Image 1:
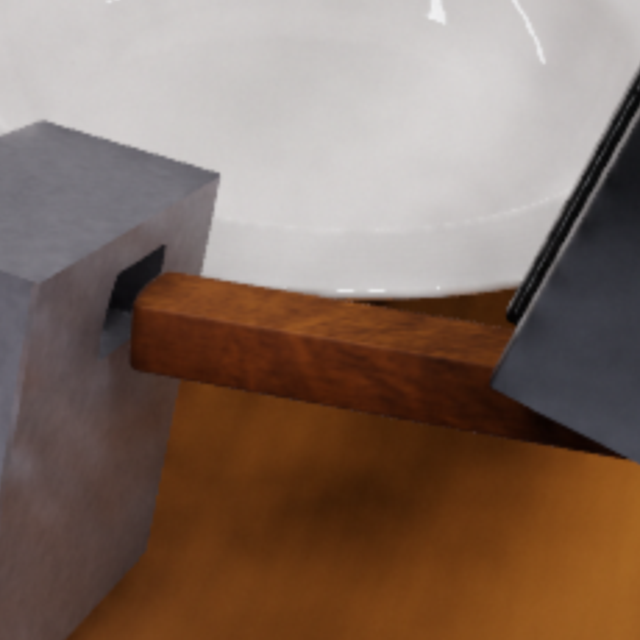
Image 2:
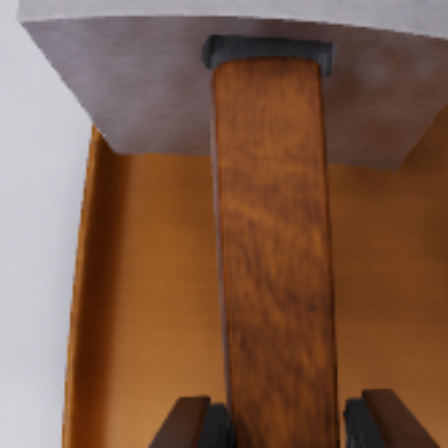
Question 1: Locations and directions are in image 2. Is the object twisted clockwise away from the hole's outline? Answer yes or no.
No

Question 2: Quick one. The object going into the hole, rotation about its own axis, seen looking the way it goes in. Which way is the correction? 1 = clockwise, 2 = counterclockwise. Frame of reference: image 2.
1

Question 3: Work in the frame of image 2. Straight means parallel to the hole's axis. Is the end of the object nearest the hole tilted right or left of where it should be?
left

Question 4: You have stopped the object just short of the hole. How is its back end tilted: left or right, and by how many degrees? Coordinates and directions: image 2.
Right, 7°

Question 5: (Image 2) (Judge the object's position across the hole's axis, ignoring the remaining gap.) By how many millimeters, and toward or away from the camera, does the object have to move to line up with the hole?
1.9 mm toward the camera.

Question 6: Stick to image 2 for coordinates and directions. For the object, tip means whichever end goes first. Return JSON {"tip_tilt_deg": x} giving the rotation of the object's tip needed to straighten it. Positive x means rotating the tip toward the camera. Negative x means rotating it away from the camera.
{"tip_tilt_deg": 7}
